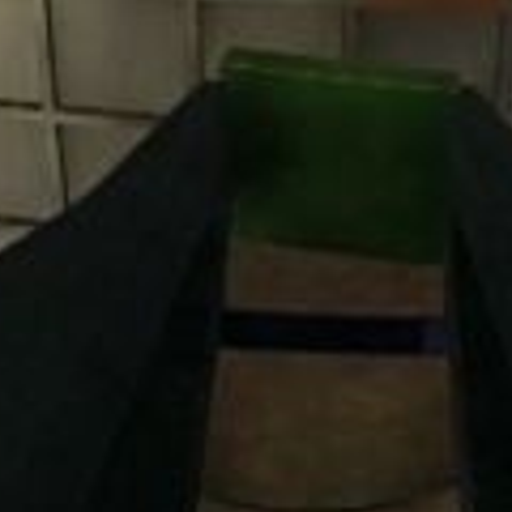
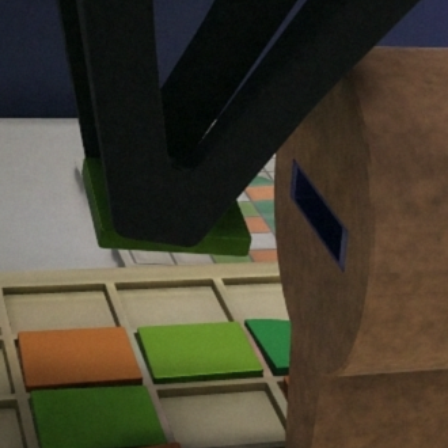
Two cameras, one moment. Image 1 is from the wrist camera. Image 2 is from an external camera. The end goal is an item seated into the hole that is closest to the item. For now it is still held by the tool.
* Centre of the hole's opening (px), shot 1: (312, 333)
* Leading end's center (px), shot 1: (337, 245)
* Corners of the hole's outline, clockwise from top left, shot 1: (201, 310), (426, 319), (428, 352), (194, 343)
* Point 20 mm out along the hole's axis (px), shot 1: (313, 209)
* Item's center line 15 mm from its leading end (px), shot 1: (341, 150)
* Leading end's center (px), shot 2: (236, 210)
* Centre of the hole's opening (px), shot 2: (317, 212)
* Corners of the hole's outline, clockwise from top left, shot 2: (297, 166), (342, 228), (339, 262), (294, 199)
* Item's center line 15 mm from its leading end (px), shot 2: (154, 204)
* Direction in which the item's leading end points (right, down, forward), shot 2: [0.91, 0.06, 0.40]
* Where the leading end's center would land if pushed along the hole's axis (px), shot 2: (312, 208)
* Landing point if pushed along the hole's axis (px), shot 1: (334, 331)

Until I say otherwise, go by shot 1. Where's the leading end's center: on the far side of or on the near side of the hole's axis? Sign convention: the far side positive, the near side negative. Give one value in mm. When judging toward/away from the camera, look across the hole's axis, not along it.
+0.3

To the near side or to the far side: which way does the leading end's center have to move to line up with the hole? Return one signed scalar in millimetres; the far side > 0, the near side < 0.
-0.3

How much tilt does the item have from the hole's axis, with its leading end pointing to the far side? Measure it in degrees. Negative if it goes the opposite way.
+6

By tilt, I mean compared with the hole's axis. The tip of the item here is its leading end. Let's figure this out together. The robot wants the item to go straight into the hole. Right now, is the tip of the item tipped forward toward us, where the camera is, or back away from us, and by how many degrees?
Back away from us, 6 degrees.

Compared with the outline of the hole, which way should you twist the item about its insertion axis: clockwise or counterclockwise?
Twist it counterclockwise.

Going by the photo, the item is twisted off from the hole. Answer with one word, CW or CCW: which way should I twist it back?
CCW

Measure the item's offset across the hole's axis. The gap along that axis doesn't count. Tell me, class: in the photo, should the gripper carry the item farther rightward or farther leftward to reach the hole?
It should carry it farther leftward.

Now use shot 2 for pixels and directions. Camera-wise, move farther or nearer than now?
Nearer

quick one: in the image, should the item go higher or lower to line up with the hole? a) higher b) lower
b

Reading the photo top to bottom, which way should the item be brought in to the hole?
Toward the bottom
